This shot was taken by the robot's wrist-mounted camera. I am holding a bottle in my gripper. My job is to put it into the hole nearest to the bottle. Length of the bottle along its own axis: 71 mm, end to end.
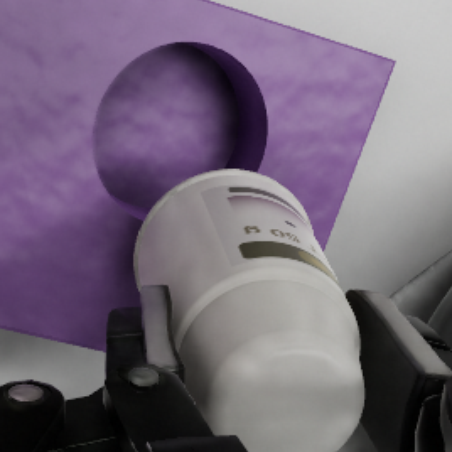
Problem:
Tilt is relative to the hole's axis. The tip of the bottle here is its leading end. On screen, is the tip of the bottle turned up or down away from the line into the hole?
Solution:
up

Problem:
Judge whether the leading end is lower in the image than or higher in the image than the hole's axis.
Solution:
Lower

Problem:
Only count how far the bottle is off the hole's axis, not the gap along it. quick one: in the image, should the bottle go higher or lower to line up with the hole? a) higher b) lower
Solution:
a

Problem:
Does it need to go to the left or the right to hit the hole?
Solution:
left

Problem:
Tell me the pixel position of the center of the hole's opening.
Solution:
[181, 137]

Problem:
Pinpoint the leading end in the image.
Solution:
[222, 256]

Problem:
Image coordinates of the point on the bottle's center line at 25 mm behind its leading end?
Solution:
[238, 297]

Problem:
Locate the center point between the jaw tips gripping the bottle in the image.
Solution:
[251, 328]

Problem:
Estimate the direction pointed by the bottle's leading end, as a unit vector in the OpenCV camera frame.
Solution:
[0.06, -0.35, 0.94]

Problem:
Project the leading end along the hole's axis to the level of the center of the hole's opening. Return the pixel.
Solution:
[206, 242]

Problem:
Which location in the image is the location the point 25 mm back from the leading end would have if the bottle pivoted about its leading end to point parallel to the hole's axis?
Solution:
[258, 287]

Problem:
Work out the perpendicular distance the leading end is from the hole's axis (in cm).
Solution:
3.01
